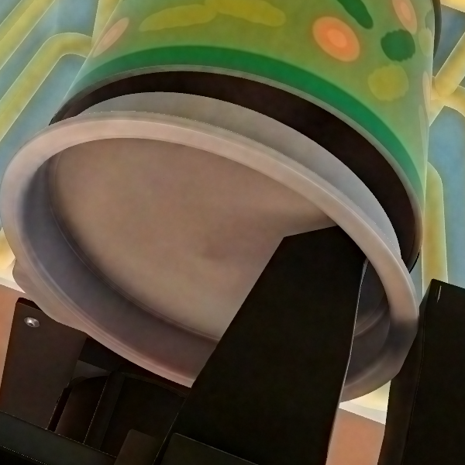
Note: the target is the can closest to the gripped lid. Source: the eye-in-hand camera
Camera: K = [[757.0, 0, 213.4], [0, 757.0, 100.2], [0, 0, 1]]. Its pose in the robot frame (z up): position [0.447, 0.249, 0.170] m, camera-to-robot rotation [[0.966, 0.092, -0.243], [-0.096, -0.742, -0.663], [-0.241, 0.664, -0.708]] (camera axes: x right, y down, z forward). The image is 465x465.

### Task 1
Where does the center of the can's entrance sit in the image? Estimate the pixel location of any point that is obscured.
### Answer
[223, 213]
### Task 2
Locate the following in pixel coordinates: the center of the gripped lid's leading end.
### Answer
[215, 233]
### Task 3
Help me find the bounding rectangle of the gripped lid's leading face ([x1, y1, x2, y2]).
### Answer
[49, 90, 401, 343]
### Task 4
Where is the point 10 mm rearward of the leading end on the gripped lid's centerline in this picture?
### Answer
[194, 282]
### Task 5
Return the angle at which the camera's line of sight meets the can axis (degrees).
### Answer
53 degrees
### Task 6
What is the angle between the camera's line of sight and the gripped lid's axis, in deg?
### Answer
54 degrees
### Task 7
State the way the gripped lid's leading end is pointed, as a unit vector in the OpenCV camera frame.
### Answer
[0.32, -0.63, 0.71]
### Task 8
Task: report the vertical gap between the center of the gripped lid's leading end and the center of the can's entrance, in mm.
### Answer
4.4 mm
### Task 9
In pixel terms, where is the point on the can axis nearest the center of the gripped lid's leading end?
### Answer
[216, 234]
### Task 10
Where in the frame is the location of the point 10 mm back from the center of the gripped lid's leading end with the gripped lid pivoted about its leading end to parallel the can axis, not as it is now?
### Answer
[199, 285]
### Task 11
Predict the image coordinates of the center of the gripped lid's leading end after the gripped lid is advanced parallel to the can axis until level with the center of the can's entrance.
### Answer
[221, 212]
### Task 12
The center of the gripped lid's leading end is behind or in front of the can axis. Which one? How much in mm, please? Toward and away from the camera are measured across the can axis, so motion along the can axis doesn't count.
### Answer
In front, 0.3 mm
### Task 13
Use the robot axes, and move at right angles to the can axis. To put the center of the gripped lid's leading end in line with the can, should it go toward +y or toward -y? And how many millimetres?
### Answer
-y, 0.4 mm
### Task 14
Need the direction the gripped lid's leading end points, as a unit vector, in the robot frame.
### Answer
[0.09, -0.03, -1.00]
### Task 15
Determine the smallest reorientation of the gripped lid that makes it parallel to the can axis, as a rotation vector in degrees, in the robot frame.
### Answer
[2, 5, 0]
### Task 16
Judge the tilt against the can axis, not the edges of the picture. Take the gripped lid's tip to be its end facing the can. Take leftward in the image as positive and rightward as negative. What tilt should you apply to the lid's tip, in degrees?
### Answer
5°
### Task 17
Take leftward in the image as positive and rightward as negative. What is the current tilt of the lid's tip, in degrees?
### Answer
-5°
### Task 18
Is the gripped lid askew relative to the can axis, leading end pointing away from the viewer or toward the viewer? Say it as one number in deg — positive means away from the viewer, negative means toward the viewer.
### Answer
0
